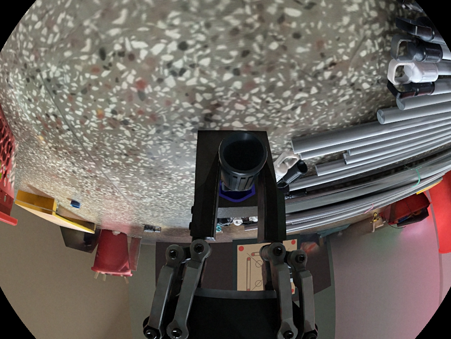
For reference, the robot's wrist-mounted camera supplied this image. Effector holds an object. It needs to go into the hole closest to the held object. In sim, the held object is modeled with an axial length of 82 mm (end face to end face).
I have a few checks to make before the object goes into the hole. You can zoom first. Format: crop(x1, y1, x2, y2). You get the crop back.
crop(170, 100, 290, 220)
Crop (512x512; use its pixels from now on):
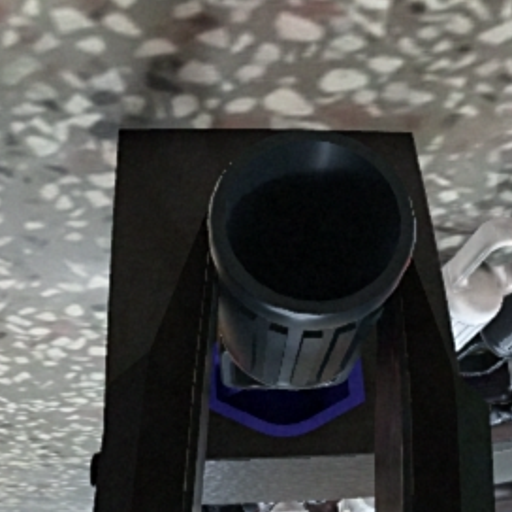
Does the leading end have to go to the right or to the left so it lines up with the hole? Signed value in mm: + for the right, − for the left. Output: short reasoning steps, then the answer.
Leading end at (281, 368), hole at (282, 375)
Gap along the axis ≈ 4.8 mm
Pushed straight in, it lands at (279, 376)
Its miss has a component of 2.3 px to the left
Scale that way ≈ 4.17 px/mm
Offset = 2.3 / 4.17 = 0.6 mm
Final answer: 0.6
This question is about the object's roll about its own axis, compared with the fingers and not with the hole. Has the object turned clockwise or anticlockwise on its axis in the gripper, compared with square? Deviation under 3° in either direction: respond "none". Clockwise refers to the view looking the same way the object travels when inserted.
Anticlockwise
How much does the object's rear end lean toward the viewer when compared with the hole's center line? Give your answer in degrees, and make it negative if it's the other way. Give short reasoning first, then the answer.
If it were straight, the object would be seen about 24° from end-on
It's seen about 14° from end-on
Its rear end leans 24 - 14 = 10° toward the viewer, so its leading end points away from the viewer
Final answer: 10
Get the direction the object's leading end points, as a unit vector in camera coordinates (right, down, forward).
[0.01, 0.33, 0.94]
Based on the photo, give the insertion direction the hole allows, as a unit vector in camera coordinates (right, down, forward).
[-0.05, 0.48, 0.88]
